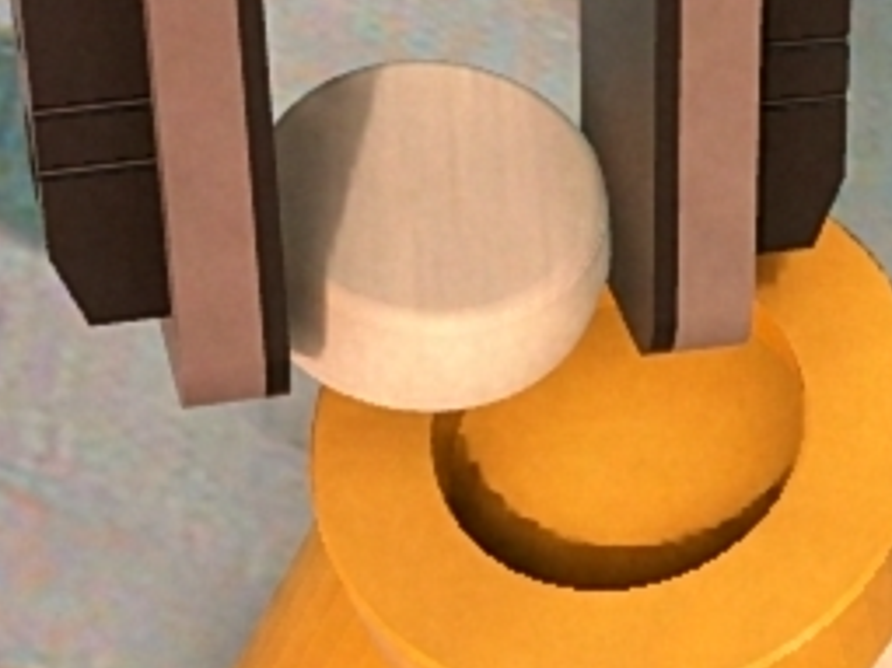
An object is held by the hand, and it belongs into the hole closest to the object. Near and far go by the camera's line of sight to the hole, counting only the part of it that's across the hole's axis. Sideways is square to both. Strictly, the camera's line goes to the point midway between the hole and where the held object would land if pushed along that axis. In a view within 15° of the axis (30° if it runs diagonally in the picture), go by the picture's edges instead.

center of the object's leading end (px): (423, 279)

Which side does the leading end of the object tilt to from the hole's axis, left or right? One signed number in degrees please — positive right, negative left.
-16
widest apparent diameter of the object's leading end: 350 px
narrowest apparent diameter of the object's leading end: 270 px

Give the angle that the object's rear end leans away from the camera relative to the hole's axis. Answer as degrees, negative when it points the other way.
2

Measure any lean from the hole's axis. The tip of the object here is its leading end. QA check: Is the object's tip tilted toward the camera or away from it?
The tip is tilted 2° toward the camera.
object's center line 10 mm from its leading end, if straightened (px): (391, 202)
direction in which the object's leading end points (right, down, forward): [-0.18, 0.60, 0.78]

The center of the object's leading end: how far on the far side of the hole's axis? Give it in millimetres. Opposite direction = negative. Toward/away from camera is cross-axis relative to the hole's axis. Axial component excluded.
12.4

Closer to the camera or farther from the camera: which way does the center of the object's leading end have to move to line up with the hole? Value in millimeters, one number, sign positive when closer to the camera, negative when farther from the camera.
12.4
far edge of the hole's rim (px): (558, 272)
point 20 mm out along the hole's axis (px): (564, 270)
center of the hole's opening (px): (618, 420)
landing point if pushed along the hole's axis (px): (441, 321)
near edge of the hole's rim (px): (680, 576)
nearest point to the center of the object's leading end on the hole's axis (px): (603, 380)
